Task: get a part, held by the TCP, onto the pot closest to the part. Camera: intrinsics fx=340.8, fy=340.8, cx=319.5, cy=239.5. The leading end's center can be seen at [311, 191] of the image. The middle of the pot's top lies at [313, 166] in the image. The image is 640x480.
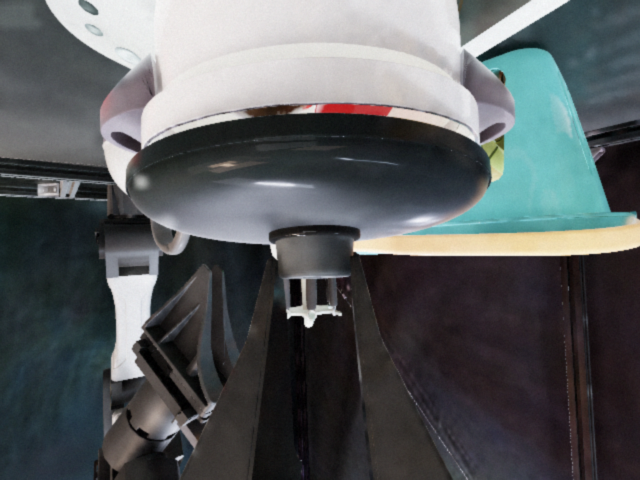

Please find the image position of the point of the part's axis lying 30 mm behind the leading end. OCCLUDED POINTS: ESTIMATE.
[313, 273]
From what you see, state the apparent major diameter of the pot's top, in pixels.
337 px
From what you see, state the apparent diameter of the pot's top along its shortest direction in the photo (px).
91 px
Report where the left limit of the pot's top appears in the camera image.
[158, 172]
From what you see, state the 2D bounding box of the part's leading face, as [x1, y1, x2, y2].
[125, 107, 489, 222]
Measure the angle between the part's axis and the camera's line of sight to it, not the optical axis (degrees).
74°
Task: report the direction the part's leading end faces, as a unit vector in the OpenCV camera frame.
[-0.04, -0.99, 0.14]
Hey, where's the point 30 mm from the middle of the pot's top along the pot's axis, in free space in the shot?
[316, 244]
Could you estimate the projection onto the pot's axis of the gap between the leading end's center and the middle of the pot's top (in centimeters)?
1.03 cm
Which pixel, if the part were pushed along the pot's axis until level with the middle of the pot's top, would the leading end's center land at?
[309, 163]
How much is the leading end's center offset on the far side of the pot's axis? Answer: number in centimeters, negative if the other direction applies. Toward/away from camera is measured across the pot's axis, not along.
-0.58
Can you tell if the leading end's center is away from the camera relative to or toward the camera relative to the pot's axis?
Toward
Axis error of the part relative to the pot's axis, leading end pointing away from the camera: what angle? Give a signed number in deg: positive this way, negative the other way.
7
